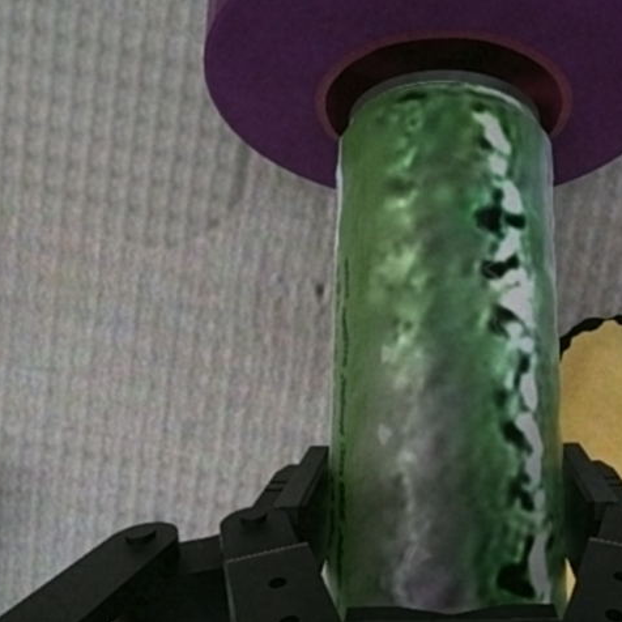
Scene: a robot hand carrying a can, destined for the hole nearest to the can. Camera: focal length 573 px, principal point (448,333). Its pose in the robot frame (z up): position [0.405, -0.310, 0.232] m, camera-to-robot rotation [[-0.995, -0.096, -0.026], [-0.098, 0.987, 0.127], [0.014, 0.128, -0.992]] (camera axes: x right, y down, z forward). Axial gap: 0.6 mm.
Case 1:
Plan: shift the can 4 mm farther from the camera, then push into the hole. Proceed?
Not yet. That move goes the wrong way. Shift the can 4 mm closer to the camera. Then push it straight in.

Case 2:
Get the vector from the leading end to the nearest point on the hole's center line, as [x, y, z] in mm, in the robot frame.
[0.3, -1.3, 4.2]

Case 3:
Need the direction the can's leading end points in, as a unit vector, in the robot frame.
[0.09, -0.95, -0.30]
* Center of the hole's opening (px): (443,117)
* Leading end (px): (444,128)
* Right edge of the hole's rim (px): (560,116)
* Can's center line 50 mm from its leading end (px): (445,306)
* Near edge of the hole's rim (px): (442,36)
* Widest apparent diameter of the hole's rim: 237 px
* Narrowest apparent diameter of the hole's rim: 132 px
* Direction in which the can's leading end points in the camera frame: [0.00, -0.99, 0.17]
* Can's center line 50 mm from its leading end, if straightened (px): (446,305)
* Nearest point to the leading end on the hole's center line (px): (443,119)
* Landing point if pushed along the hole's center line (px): (444,126)
